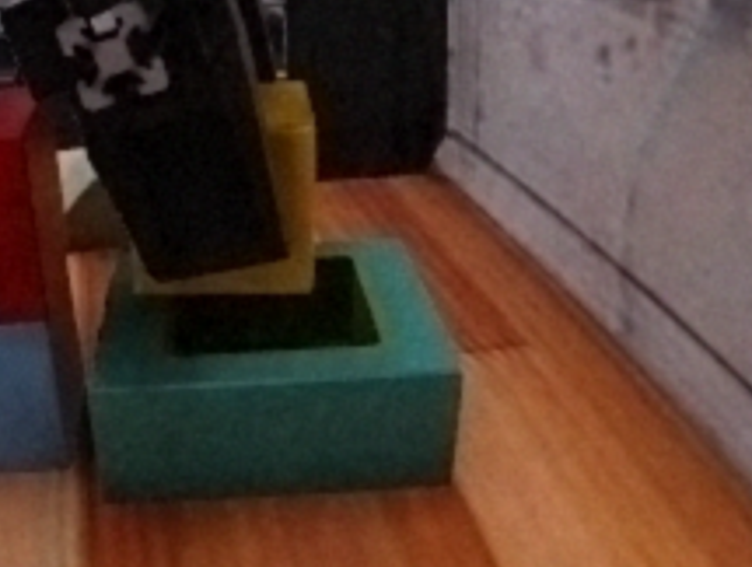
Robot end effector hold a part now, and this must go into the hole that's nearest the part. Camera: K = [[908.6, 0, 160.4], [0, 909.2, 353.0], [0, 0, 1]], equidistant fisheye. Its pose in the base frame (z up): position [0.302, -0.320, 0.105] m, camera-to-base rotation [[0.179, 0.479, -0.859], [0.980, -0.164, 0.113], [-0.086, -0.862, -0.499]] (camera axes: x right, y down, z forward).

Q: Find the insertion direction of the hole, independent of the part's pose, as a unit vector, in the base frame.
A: [0.00, 0.00, -1.00]
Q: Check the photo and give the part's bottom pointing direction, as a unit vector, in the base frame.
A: [-0.02, -0.03, -1.00]
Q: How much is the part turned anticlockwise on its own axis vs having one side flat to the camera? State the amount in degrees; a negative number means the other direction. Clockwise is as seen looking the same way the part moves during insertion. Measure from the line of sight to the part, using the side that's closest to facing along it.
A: -2
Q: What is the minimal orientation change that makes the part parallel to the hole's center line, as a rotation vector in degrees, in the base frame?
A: [1, -1, 0]
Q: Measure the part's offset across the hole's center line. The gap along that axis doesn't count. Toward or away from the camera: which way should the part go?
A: Toward the camera
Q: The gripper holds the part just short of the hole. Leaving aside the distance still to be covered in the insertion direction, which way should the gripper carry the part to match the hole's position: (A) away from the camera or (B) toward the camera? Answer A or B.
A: B
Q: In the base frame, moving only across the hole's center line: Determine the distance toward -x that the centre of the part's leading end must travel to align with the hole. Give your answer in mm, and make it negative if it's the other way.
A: -12.2
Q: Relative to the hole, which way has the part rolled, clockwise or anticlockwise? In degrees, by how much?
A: 3° clockwise
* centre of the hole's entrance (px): [266, 301]
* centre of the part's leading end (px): [225, 260]
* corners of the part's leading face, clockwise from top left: [150, 229], [304, 227], [313, 297], [133, 298]
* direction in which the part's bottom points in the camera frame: [0.06, 0.86, 0.51]
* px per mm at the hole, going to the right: 5.9
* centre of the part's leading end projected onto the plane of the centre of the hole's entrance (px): [226, 275]
